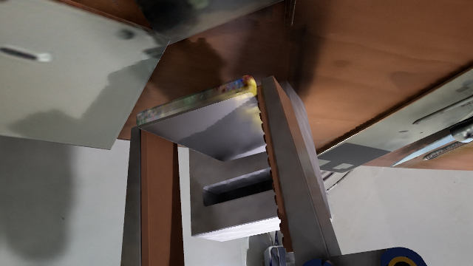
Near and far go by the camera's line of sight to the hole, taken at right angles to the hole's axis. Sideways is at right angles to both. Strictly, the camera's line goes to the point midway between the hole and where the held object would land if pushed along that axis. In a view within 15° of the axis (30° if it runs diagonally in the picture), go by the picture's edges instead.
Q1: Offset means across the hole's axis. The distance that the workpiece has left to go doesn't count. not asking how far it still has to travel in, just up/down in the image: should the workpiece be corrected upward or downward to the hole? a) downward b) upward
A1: a

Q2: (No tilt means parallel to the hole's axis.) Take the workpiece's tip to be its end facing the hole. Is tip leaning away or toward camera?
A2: away

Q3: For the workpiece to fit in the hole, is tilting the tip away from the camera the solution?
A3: No
